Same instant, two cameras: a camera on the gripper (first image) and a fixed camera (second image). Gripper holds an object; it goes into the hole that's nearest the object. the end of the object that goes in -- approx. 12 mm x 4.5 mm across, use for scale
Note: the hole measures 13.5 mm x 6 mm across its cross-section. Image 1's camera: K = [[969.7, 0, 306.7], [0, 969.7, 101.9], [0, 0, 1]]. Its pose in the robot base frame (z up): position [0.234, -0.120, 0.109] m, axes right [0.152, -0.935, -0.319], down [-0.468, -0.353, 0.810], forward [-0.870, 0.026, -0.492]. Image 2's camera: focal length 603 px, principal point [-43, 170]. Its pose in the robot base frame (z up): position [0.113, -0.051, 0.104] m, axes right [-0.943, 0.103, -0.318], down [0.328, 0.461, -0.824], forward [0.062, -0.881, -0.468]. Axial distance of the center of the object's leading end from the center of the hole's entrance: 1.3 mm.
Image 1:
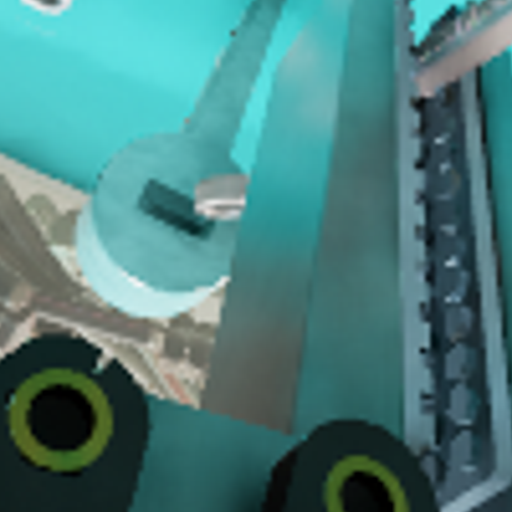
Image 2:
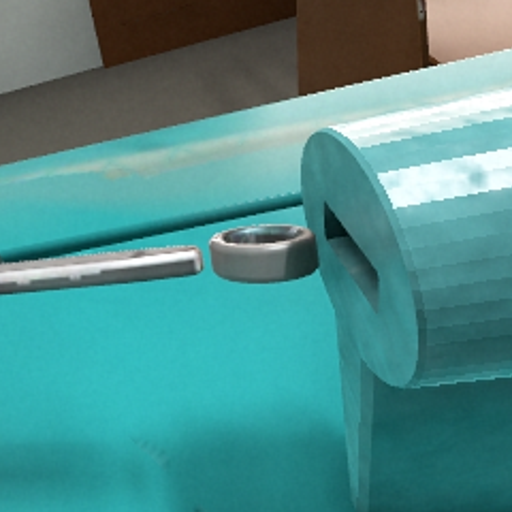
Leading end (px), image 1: [219, 204]
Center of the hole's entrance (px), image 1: [177, 209]
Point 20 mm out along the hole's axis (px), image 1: [208, 172]
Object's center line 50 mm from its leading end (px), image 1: [351, 115]
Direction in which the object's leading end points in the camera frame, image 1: [-0.41, 0.32, 0.85]
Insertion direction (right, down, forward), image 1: [-0.35, 0.38, 0.86]
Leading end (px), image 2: [316, 247]
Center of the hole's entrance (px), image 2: [349, 254]
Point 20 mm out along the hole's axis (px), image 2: [165, 285]
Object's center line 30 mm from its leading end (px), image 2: [74, 271]
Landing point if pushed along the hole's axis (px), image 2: [327, 245]
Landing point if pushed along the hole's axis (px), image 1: [217, 206]
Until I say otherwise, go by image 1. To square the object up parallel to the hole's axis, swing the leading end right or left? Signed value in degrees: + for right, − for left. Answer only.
+4
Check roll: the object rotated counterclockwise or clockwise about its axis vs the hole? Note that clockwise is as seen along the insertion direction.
Counterclockwise
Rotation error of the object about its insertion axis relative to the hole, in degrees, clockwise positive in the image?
-25
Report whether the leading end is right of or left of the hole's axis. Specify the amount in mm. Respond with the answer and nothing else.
Right, 6.9 mm
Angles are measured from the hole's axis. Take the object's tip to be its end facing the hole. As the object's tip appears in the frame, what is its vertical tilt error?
Tip tilted up
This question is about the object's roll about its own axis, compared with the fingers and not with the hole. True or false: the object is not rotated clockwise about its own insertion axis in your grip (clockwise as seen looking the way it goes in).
True
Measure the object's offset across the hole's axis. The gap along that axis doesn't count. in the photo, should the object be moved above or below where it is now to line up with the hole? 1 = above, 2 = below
2
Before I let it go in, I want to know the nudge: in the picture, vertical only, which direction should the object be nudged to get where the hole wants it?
Down
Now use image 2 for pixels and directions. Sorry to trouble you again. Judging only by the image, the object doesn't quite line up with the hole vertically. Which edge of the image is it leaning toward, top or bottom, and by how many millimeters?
Top, 1.4 mm
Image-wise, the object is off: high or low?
High
